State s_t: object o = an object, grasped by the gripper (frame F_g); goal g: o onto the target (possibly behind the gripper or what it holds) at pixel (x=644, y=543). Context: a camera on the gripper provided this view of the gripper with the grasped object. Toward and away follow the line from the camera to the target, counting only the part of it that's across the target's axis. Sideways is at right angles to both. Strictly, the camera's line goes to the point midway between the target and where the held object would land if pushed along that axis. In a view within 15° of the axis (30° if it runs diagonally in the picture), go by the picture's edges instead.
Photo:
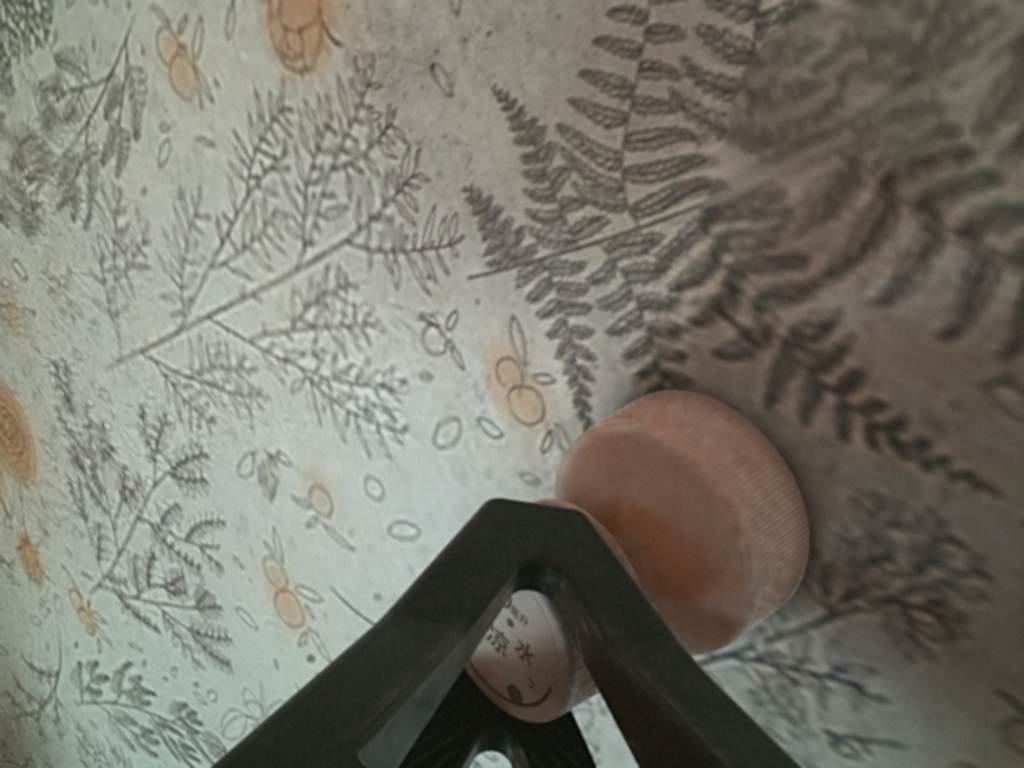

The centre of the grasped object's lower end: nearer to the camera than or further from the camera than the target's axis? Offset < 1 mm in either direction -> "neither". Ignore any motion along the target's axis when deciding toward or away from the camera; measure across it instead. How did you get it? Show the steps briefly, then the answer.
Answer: Leading end at [574, 589], target at [644, 543]
Gap along the axis ≈ 10.9 mm
Pushed straight on, it lands at [619, 559]
Its miss has a component of 29.7 px further from the camera
Scale that way ≈ 4.41 px/mm
Offset = 29.7 / 4.41 = 6.7 mm
Final answer: further

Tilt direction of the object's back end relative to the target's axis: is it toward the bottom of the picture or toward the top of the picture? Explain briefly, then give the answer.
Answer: Leading end at [574, 589]
10 mm back along its center line: [526, 617]
If it were straight, that would be at [529, 620]
The difference has a component of 4.1 px toward the top of the picture
At about 7.07 px/mm, that's 4.1 / 7.07 = 0.6 mm
Its back end leans asin(0.6 / 10) = 3° that way, so its leading end points toward the bottom of the picture
Final answer: up

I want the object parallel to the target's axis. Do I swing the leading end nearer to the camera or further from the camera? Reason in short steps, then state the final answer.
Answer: Leading end at [574, 589]
10 mm back along its center line: [526, 617]
If it were straight, that would be at [529, 620]
The difference has a component of 1.7 px further from the camera
At about 4.16 px/mm, that's 1.7 / 4.16 = 0.4 mm
Its back end leans asin(0.4 / 10) = 2° that way, so its leading end points nearer to the camera
Final answer: further

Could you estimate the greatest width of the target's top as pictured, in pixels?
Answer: 255

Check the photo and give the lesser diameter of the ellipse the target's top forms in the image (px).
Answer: 173

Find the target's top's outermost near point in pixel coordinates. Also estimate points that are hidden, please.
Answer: [723, 490]

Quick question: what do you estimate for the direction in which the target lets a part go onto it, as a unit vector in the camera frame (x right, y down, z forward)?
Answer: [0.68, -0.32, 0.66]

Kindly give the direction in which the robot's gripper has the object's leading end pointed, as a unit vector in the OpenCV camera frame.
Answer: [0.73, -0.29, 0.62]
